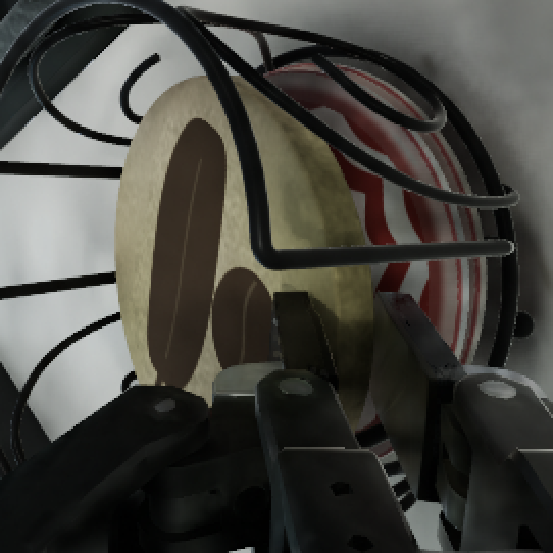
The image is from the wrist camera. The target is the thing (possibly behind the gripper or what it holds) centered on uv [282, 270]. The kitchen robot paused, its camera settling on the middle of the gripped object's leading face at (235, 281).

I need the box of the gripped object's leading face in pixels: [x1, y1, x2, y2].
[143, 76, 376, 492]

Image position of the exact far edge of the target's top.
(160, 286)

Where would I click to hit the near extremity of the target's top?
(458, 247)

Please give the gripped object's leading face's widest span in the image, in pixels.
419

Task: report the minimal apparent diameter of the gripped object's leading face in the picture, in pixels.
226

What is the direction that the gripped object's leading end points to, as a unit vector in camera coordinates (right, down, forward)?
[0.87, -0.07, 0.48]

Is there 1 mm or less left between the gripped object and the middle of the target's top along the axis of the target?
No

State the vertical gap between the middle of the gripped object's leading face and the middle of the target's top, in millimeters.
16.7

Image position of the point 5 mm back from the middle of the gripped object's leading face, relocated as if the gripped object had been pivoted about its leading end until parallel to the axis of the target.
(220, 283)

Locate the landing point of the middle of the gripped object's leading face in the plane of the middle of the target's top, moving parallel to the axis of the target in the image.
(283, 275)

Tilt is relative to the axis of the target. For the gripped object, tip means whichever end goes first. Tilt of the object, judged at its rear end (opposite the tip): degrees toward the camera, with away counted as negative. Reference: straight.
-11°

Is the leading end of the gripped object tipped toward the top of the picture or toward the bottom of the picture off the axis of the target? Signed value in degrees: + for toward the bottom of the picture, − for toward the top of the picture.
-1
